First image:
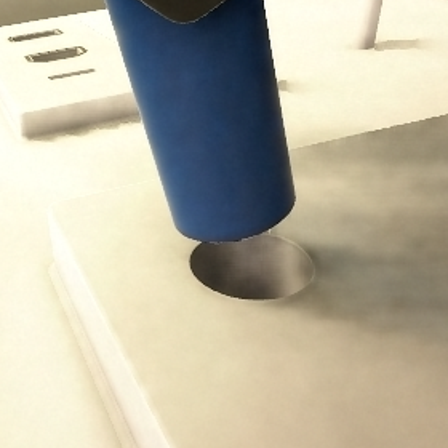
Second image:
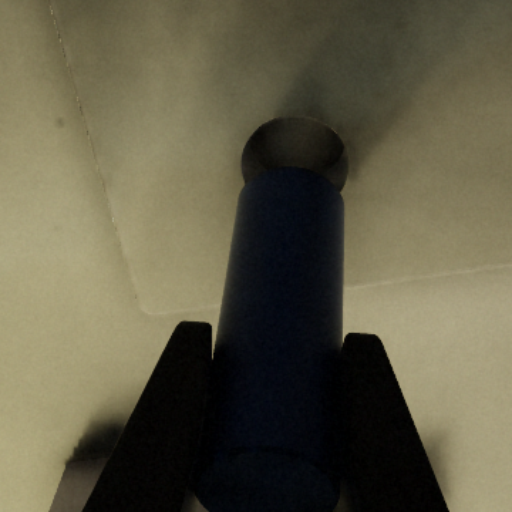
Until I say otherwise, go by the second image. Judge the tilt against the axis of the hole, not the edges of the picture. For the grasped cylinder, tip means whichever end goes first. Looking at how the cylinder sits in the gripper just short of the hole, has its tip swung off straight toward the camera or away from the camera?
Its tip has swung 14° toward the camera.
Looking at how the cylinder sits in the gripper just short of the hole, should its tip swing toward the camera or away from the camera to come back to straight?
Its tip should swing 14° away from the camera.
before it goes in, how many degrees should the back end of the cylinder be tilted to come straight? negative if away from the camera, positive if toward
+14°
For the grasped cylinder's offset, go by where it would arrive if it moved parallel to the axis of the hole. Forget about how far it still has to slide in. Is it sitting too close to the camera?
No
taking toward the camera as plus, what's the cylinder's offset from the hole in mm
-3.0 mm
